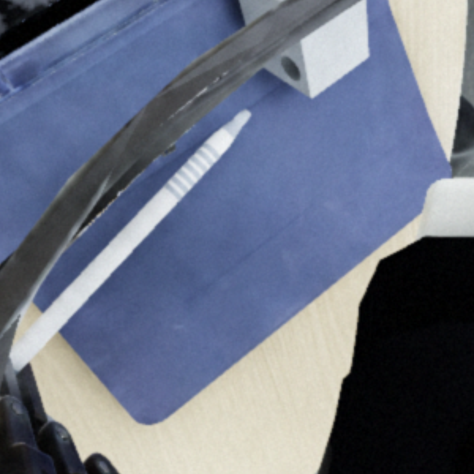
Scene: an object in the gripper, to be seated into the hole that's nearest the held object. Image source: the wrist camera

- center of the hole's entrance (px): (290, 68)
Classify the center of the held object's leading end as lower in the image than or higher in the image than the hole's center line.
lower
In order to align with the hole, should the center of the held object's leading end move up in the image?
yes
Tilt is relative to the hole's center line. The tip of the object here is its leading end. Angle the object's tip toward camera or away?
toward
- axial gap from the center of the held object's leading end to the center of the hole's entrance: 0.029 m
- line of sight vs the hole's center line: 66°
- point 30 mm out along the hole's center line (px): (239, 105)
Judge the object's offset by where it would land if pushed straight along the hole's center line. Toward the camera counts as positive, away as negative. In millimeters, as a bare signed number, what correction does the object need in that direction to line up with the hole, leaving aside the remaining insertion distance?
-3
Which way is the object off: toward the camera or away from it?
Toward the camera, 3 mm.
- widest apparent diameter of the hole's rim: 30 px
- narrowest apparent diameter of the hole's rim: 13 px
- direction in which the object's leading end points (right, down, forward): [0.68, -0.71, 0.18]
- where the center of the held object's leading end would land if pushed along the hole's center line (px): (299, 75)
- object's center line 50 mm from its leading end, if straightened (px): (157, 176)
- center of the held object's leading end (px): (248, 111)
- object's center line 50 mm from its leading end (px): (171, 193)
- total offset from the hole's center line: 0.006 m
